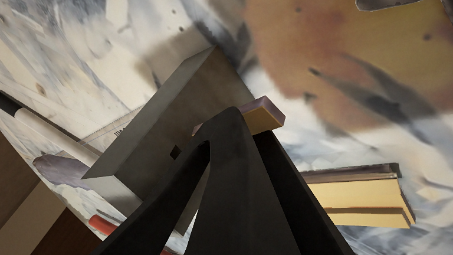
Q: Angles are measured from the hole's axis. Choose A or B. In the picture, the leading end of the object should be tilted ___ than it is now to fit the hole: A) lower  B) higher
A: B
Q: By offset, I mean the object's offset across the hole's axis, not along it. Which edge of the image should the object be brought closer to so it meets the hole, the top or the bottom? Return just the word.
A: bottom
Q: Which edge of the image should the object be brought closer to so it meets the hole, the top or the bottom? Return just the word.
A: bottom
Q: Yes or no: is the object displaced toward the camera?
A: No
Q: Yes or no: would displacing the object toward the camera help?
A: Yes
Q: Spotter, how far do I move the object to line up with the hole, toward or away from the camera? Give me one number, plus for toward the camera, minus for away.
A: +7 mm
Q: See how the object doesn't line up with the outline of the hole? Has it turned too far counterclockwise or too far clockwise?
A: counterclockwise
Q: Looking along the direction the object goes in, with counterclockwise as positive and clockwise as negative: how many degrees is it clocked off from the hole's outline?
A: 8°
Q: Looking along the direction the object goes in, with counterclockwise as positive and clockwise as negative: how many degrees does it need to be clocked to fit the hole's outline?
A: -8°
